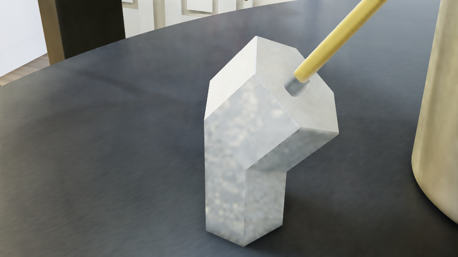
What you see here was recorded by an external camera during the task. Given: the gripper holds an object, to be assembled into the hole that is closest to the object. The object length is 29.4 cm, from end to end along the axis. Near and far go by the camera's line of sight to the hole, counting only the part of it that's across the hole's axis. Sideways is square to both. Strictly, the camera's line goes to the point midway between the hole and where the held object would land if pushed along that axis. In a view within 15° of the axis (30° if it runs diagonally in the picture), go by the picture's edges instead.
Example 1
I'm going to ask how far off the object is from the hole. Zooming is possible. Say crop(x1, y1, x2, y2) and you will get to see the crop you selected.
crop(250, 0, 400, 150)
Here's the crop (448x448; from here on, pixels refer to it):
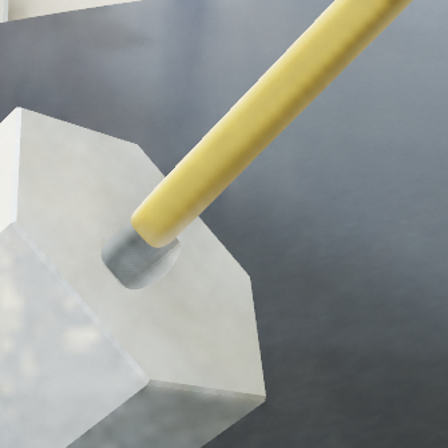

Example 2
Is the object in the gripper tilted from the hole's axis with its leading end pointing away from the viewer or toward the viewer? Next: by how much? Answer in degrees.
1 degree away

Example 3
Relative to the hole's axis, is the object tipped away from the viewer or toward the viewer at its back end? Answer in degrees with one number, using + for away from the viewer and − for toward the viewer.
-1

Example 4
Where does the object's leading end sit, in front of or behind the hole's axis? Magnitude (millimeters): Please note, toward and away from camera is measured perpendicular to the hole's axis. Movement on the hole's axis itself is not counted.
0.7 mm in front

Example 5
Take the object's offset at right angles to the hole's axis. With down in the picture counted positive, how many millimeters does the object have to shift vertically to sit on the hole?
1.6 mm

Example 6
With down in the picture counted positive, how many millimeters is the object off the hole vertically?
-1.6 mm
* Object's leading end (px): [156, 223]
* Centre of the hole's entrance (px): [143, 251]
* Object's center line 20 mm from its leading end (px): [266, 117]
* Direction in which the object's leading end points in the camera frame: [-0.58, 0.57, 0.58]
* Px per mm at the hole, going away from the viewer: 3.3
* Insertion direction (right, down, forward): [-0.62, 0.54, 0.56]
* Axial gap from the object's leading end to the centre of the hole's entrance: 4.2 mm
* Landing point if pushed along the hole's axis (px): [133, 243]
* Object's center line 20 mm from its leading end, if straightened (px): [273, 123]
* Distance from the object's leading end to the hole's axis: 1.8 mm
